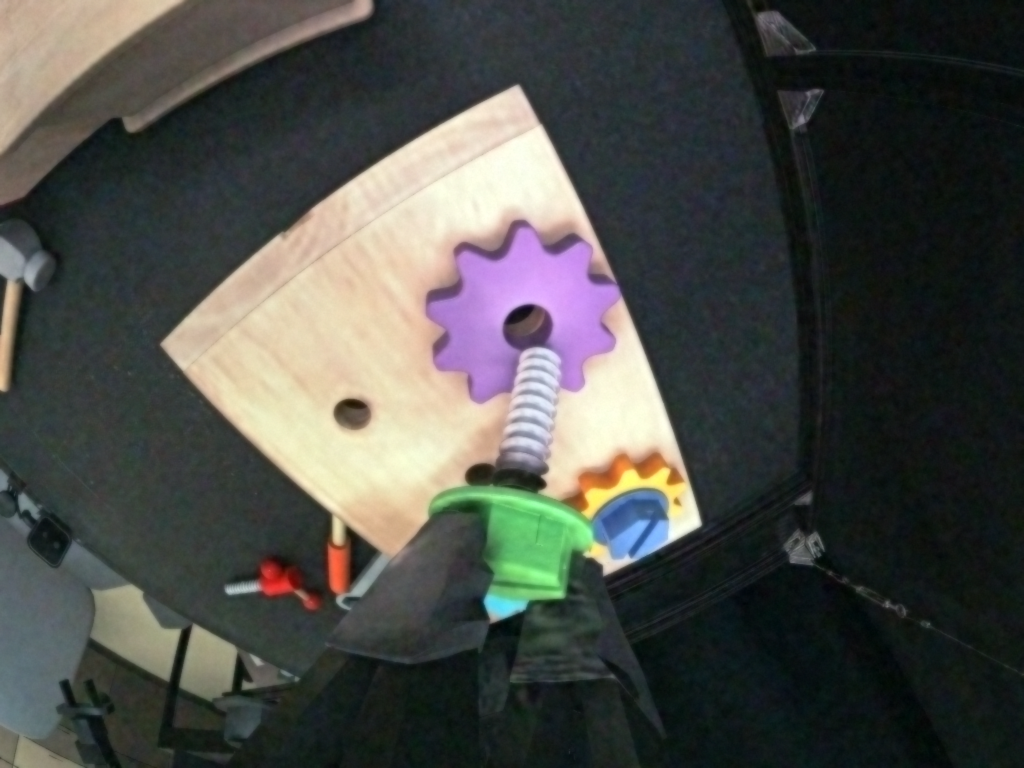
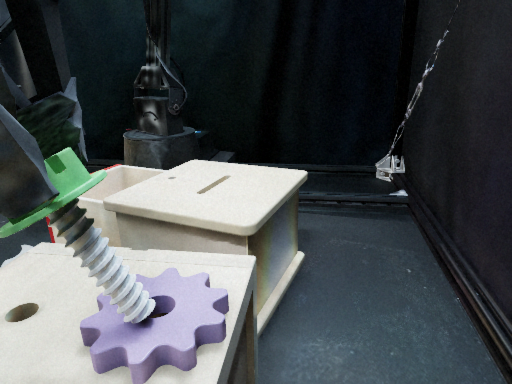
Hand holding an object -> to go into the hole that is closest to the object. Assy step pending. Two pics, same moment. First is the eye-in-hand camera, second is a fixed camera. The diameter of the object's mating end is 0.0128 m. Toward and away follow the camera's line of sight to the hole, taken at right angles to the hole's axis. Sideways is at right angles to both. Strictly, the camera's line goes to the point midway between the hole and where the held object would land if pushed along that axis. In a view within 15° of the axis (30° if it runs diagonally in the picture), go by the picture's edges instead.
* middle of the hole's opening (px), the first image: (528, 327)
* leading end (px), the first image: (540, 360)
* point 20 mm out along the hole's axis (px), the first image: (546, 366)
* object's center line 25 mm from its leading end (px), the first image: (526, 437)
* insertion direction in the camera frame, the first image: [-0.18, -0.53, 0.83]
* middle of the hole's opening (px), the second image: (157, 305)
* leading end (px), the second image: (142, 312)
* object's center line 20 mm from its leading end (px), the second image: (109, 268)
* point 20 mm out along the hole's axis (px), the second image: (150, 259)
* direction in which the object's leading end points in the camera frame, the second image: [0.45, 0.83, 0.32]
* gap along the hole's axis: 3.7 mm
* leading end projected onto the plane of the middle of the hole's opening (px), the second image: (144, 320)
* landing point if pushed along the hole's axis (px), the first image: (537, 353)
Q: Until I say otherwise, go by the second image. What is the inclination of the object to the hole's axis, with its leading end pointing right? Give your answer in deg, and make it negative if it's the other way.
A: +24
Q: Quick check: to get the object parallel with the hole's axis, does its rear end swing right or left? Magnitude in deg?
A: 24 degrees right
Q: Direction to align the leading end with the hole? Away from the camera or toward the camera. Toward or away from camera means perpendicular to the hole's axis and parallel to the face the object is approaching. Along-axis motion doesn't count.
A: away
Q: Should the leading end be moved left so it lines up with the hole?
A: no
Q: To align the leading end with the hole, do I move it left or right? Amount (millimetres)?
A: 5.4 mm right
